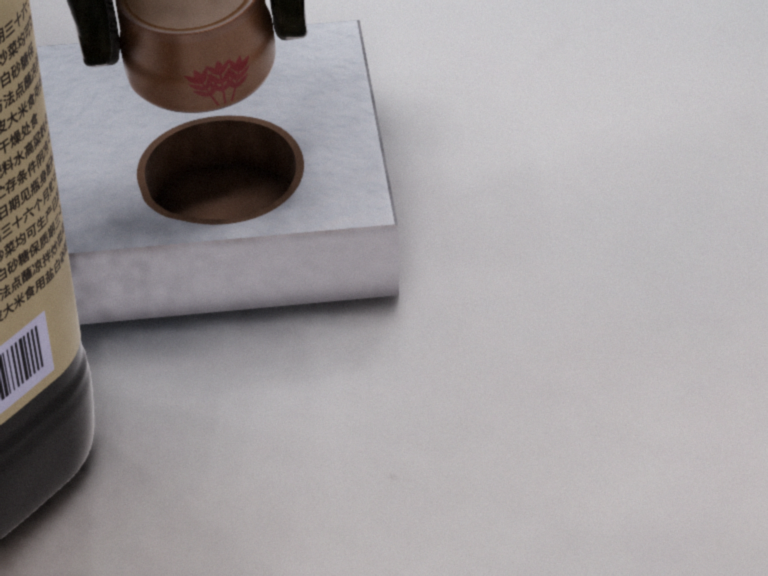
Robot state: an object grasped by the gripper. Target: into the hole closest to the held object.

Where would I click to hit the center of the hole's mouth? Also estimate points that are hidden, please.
x=219, y=168

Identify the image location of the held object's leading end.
x=200, y=62

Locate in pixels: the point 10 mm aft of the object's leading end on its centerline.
x=194, y=28

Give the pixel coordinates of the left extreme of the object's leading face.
x=124, y=72

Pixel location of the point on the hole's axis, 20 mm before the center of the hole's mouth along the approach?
x=213, y=99

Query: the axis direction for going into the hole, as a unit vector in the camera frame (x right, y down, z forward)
[0.01, 0.72, 0.69]

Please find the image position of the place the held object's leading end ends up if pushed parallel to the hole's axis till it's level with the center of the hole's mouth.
x=209, y=155

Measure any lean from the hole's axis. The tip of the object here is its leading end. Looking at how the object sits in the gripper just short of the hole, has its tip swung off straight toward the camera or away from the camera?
Its tip has swung 4° away from the camera.

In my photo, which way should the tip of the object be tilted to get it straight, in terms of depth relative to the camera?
Toward the camera

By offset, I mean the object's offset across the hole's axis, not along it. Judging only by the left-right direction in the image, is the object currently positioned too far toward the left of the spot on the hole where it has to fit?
Yes

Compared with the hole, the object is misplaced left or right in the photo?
Left

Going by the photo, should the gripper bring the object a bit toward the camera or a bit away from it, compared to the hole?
A bit toward the camera, 5.0 mm.

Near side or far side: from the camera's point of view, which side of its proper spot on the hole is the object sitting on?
Far side

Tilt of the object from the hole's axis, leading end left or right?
right

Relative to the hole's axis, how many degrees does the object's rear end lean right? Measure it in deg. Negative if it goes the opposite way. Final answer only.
-3

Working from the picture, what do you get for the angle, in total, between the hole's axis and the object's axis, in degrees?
6°
